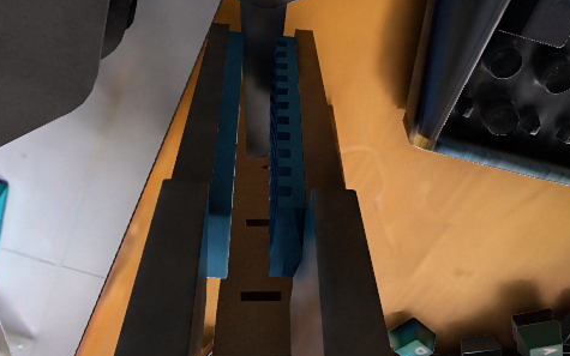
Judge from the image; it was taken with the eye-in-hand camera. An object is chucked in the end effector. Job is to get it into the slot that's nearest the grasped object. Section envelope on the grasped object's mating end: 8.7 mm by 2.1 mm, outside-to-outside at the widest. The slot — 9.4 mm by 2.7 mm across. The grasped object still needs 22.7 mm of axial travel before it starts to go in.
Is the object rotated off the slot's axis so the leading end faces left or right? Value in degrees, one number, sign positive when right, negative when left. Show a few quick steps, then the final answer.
Leading end at [257, 158]
30 mm back along its center line: [263, 47]
If it were straight, that would be at [252, 41]
The difference has a component of 10.6 px right
At about 4.86 px/mm, that's 10.6 / 4.86 = 2.2 mm
Its back end leans asin(2.2 / 30) = 4° that way, so its leading end points left
Final answer: -4
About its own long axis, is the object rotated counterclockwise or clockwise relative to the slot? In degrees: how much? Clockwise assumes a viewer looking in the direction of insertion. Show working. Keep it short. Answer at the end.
Across its leading end, its midline runs from [246, 158] to [268, 159]
Matched to the slot, that would run from [246, 158] to [268, 159]
So it's rolled about 0°
Final answer: 0°
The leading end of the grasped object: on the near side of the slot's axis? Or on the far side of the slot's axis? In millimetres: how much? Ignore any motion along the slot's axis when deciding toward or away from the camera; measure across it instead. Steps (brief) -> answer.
Leading end at [257, 158], slot at [263, 222]
Gap along the axis ≈ 22.7 mm
Pushed straight in, it lands at [260, 230]
Its miss has a component of 7.5 px to the near side
Scale that way ≈ 2.61 px/mm
Offset = 7.5 / 2.61 = 2.9 mm
Final answer: near side, 2.9 mm
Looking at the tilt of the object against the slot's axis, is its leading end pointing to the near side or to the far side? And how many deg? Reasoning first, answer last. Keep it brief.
Leading end at [257, 158]
30 mm back along its center line: [263, 47]
If it were straight, that would be at [252, 41]
The difference has a component of 5.5 px to the near side
At about 1.97 px/mm, that's 5.5 / 1.97 = 2.8 mm
Its back end leans asin(2.8 / 30) = 5° that way, so its leading end points to the far side
Final answer: far side, 5°
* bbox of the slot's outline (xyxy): [245, 218, 280, 226]
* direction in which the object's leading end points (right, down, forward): [-0.07, 0.79, 0.61]
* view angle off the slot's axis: 48°
